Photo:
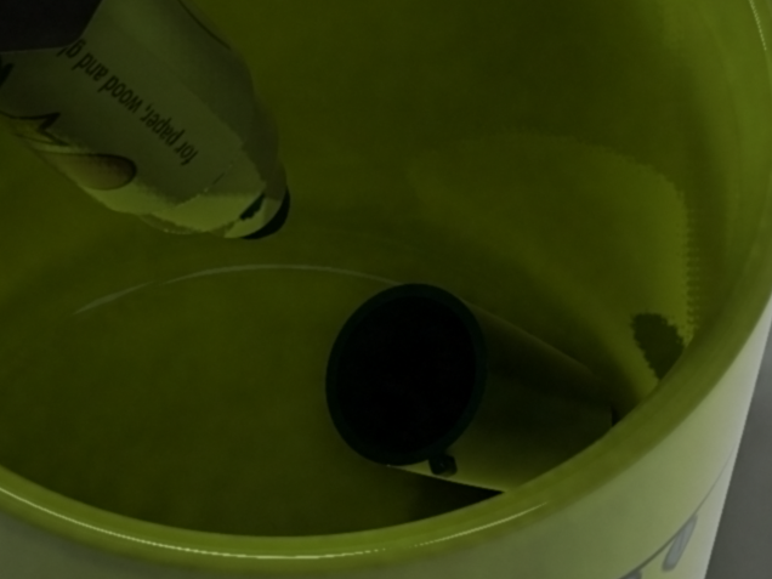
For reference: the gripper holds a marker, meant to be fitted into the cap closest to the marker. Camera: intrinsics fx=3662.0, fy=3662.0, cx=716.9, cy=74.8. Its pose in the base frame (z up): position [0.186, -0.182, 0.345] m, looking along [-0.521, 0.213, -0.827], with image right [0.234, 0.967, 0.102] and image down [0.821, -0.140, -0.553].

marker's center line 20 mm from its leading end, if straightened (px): (142,164)
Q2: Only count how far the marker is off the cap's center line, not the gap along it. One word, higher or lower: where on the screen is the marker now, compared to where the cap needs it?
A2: higher
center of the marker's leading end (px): (269,217)
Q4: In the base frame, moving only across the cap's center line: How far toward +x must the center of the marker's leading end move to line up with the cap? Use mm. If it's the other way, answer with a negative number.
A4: 4.3
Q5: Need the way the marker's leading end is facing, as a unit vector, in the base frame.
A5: [-0.10, 0.39, -0.92]
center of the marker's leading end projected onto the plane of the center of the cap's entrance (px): (464,298)
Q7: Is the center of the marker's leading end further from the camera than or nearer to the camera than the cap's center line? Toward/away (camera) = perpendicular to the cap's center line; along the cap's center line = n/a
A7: nearer
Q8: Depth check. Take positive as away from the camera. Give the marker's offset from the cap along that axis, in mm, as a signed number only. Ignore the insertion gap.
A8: -3.0
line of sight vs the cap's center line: 31.3 degrees
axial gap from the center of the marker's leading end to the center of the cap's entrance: 35.7 mm
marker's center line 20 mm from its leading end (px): (179,136)
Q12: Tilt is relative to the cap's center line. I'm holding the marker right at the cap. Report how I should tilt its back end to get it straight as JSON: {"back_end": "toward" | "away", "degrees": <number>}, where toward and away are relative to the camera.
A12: {"back_end": "away", "degrees": 6.2}
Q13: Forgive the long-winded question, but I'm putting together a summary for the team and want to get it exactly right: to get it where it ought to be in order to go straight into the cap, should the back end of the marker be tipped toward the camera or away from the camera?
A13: Away
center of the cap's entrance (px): (405,374)
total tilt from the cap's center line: 11.1 degrees
